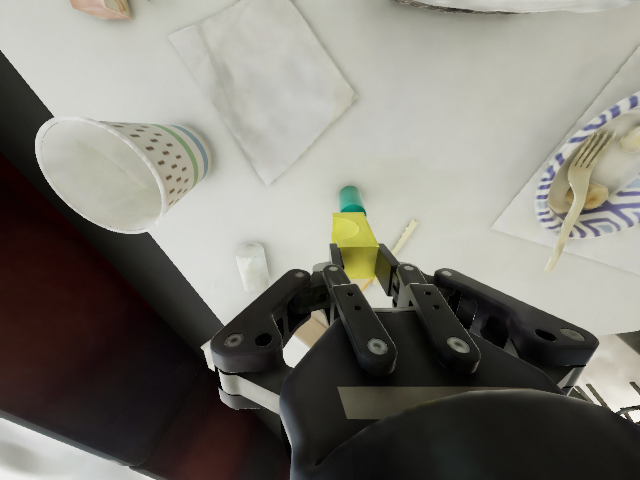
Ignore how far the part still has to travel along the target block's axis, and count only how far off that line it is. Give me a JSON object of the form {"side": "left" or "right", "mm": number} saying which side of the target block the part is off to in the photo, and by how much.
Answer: {"side": "left", "mm": 7}

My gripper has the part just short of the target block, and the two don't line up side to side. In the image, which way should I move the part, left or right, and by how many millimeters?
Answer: Right, 7 mm

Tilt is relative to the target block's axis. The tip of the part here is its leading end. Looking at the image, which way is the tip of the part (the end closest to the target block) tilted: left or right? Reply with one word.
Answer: left

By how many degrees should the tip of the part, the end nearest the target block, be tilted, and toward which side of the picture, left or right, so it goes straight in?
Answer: 4.0° to the right

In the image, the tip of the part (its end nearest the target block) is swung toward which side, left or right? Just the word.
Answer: left
